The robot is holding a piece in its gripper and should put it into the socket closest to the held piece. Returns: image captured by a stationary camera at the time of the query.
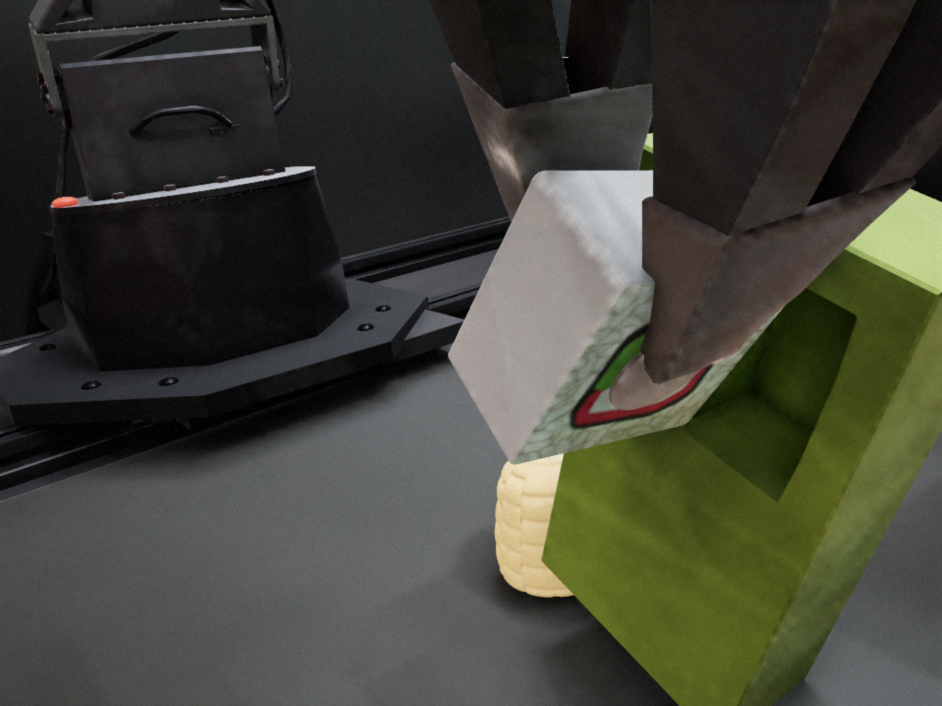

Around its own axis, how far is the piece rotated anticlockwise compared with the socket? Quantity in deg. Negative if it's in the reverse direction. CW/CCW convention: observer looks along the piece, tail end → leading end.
-15
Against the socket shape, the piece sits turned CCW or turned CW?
CW
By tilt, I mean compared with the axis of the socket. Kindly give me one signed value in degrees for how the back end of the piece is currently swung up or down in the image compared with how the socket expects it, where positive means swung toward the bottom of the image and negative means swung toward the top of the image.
-9°
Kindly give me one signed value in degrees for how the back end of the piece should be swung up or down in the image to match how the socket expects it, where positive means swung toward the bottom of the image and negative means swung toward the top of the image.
+9°
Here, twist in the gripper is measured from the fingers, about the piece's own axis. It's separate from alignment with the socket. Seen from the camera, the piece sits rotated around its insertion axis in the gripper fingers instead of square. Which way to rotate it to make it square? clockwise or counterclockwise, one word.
counterclockwise
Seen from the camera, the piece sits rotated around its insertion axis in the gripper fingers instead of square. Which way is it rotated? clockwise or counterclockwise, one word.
clockwise
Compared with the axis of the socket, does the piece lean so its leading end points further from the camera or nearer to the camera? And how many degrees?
further, 3°
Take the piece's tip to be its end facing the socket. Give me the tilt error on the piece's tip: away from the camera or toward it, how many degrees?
Away from the camera, 3°
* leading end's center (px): [707, 302]
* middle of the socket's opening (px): [755, 378]
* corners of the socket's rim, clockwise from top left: [729, 245], [862, 318], [780, 505], [674, 424]
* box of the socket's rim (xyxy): [674, 245, 862, 505]
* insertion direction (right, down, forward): [0.81, -0.28, 0.52]
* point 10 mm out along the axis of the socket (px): [715, 397]
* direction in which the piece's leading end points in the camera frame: [0.83, -0.11, 0.55]
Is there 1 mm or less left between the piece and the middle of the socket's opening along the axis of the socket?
no
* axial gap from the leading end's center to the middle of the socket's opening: 7.3 mm
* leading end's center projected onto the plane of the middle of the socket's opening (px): [737, 291]
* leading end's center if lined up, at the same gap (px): [726, 392]
